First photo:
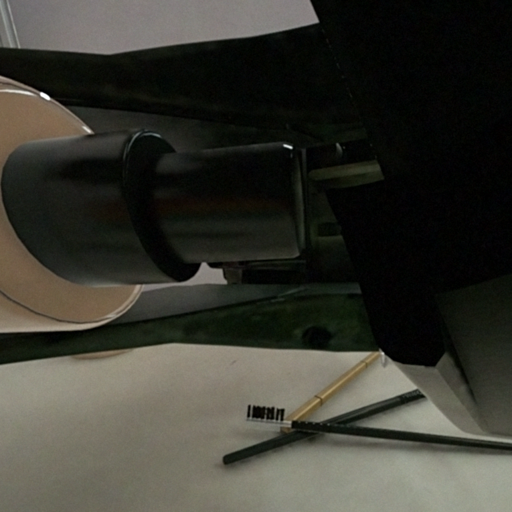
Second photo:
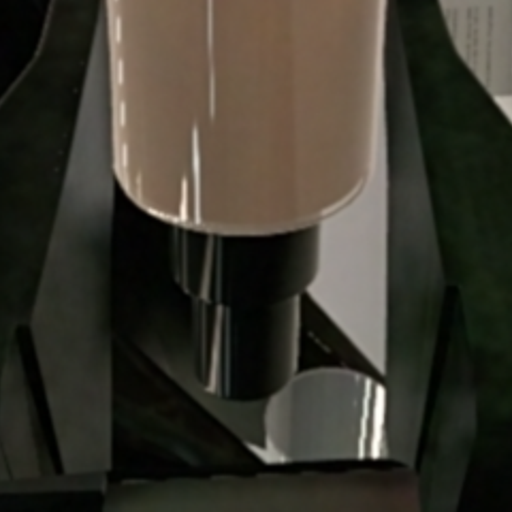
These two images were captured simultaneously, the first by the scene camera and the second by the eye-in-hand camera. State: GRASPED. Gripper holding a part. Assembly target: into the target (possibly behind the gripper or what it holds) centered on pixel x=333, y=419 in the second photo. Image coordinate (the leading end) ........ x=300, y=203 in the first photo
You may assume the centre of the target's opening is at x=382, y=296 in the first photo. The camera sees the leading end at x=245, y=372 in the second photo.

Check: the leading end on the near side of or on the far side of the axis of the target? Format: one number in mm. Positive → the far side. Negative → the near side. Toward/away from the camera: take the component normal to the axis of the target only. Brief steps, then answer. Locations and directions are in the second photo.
The second photo: leading end at x=245, y=372, target at x=333, y=419
The first photo: leading end at x=300, y=203, target at x=382, y=296
Let g be the gap along the axis, d the offset away from the second photo's camera, and s the offset to the right in the second photo
s ≈ -14.8 mm
In the second photo it looks 5.9 mm out along the axis: 0.63 g + 0.77 d + 0.04 s = 5.9
In the first photo it looks 12.3 mm out along the axis: 1.0 g - 0.06 d + 0.02 s = 12.3
Solving: g = 12.5 mm, d = -1.8 mm
So: -1.8

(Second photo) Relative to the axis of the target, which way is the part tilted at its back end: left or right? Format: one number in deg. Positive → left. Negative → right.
2

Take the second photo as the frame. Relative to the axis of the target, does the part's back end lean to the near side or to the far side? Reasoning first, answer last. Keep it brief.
If it were straight, the part would be seen about 41° from end-on
It's seen about 50° from end-on
Its back end leans 50 - 41 = 9° to the far side, so its leading end points to the near side
So: far side
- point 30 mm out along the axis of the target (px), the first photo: x=216, y=300
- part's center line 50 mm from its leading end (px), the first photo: x=17, y=225
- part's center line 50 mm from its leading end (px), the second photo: x=246, y=92
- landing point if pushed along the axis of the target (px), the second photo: x=243, y=422
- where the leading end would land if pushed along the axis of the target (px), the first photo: x=384, y=193
